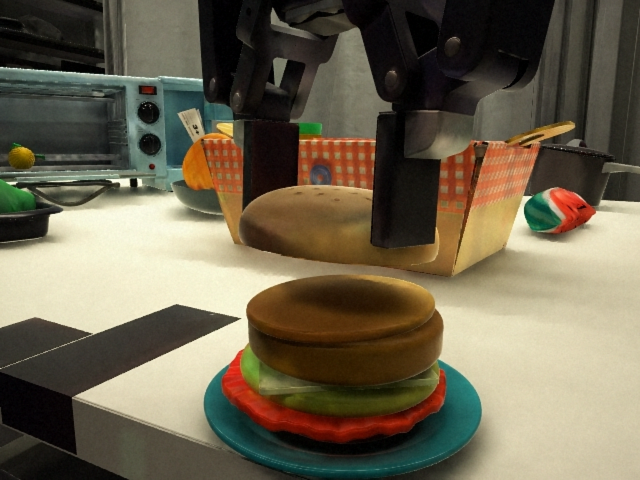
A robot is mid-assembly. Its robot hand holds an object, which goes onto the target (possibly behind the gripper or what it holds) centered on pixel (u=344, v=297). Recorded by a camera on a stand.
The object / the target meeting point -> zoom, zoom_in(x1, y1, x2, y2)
zoom_in(120, 90, 510, 480)
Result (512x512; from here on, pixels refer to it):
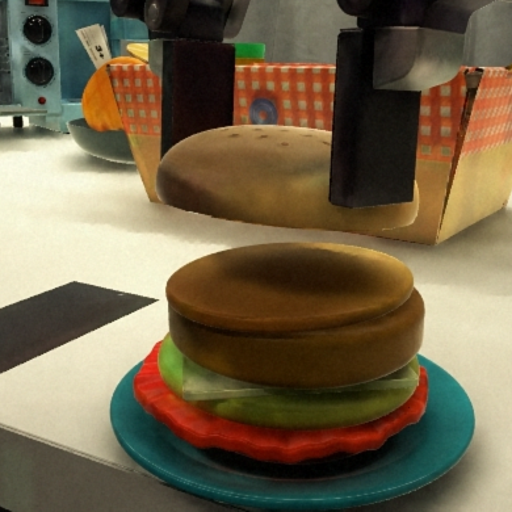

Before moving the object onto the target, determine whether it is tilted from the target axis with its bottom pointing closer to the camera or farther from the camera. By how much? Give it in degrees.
Closer, 4°

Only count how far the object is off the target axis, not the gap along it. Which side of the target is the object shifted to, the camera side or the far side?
The far side, 3.6 mm.

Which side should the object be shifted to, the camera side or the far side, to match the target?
The camera side, 3.6 mm.

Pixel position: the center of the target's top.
(295, 272)

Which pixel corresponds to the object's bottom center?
(285, 208)

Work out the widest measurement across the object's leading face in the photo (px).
258 px

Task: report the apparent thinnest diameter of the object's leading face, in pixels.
36 px

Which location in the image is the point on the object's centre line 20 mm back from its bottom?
(292, 133)

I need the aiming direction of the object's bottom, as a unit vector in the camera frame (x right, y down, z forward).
[-0.09, 0.99, 0.12]

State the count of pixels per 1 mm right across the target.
3.8

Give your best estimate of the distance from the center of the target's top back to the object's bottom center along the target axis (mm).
16.5 mm

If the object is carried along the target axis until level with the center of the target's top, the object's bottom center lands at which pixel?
(284, 268)

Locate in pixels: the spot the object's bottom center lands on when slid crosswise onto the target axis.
(296, 211)
